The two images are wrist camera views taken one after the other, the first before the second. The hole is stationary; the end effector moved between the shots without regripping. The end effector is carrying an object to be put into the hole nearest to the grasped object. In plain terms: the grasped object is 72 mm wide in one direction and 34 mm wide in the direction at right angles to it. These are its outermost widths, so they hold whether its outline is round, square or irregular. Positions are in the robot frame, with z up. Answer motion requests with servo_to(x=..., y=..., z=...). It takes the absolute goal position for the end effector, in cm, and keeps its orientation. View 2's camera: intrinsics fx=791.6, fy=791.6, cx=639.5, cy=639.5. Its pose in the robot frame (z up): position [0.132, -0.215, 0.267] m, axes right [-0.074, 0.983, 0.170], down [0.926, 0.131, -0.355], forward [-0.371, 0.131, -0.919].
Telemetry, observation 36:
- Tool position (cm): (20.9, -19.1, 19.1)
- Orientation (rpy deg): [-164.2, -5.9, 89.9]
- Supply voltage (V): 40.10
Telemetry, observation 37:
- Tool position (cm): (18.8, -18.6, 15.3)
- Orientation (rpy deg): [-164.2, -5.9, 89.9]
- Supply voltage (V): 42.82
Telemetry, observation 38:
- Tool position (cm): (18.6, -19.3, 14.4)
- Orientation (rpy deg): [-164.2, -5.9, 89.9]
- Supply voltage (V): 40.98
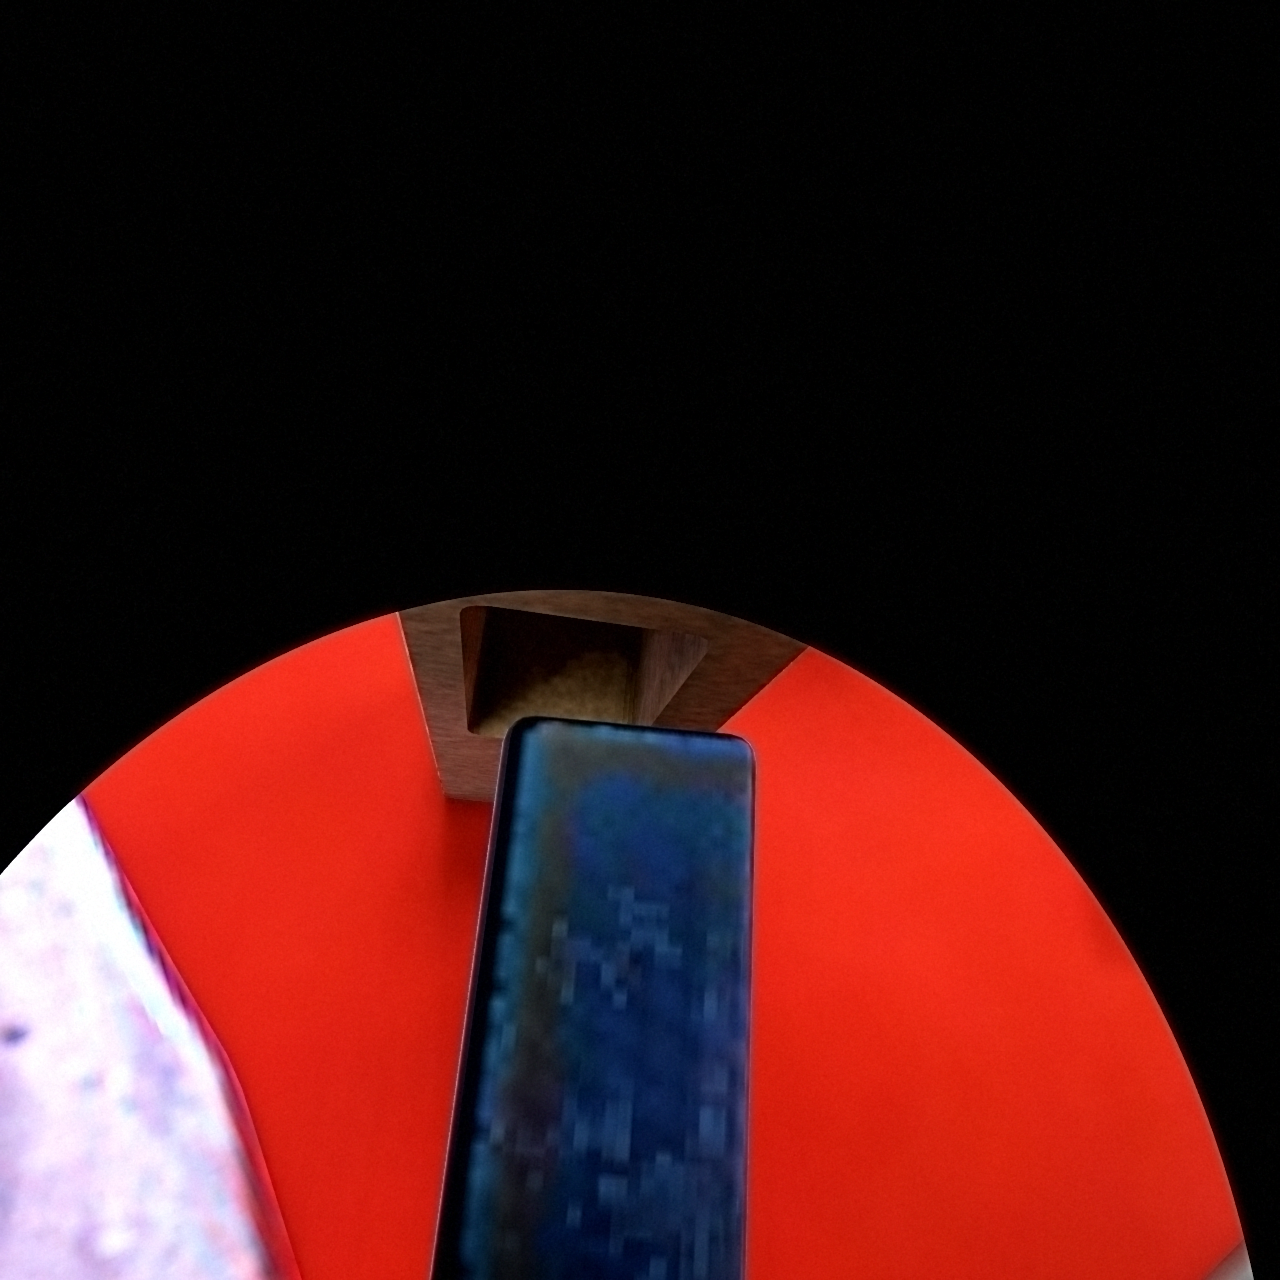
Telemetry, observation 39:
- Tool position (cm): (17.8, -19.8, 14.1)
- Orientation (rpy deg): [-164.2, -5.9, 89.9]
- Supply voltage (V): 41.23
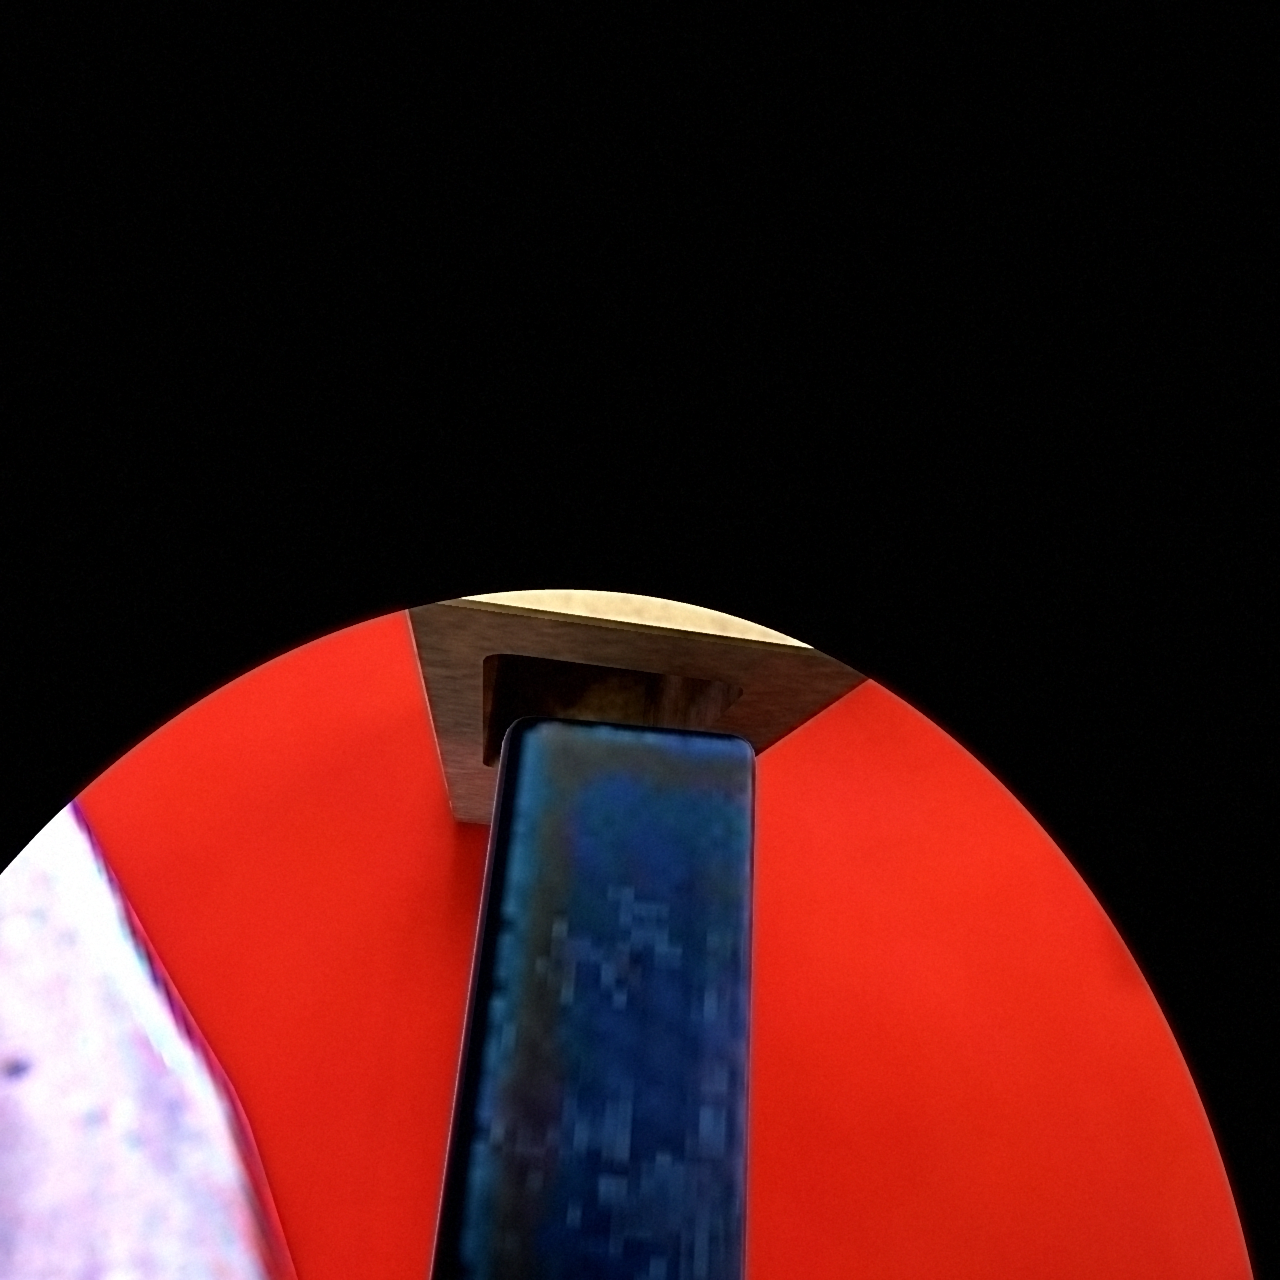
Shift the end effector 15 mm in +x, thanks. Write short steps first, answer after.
Now at (17.8, -19.8, 14.1)
Move by (1.5, 0.0, 0.0)
x: 17.8 + 1.5 = 19.3
y: -19.8 + 0.0 = -19.8
z: 14.1 + 0.0 = 14.1
So: servo_to(x=19.3, y=-19.8, z=14.1)
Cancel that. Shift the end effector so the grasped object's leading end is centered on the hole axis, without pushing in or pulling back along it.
servo_to(x=17.8, y=-20.4, z=13.7)
